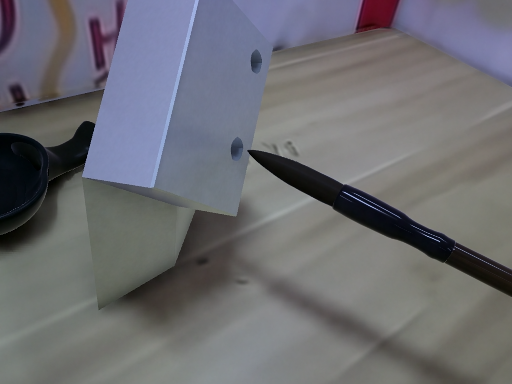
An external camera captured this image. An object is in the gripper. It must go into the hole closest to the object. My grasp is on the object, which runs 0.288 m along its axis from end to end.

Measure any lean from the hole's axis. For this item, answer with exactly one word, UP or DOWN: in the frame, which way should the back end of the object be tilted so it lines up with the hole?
UP
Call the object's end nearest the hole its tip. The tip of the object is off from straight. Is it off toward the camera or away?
toward
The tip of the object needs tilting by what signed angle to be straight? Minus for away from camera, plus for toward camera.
-12.0°
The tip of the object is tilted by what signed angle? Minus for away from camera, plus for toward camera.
+12.0°
